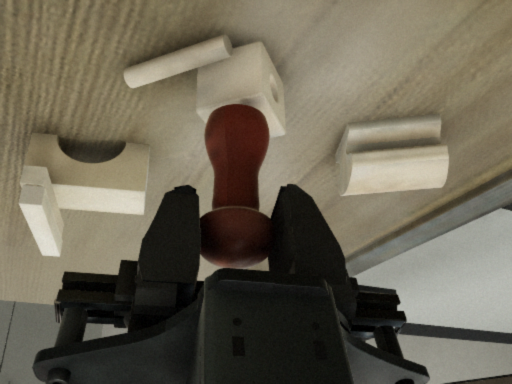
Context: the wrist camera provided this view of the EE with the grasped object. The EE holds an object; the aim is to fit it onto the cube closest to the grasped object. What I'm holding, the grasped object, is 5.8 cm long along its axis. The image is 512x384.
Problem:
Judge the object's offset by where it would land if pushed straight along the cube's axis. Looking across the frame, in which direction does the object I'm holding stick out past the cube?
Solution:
To the left.

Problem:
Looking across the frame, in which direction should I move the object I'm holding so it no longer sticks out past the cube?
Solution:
To the right.

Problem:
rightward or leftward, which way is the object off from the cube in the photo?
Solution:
leftward

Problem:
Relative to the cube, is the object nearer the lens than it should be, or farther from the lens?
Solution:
Nearer

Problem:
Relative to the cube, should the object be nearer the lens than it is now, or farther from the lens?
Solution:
Farther
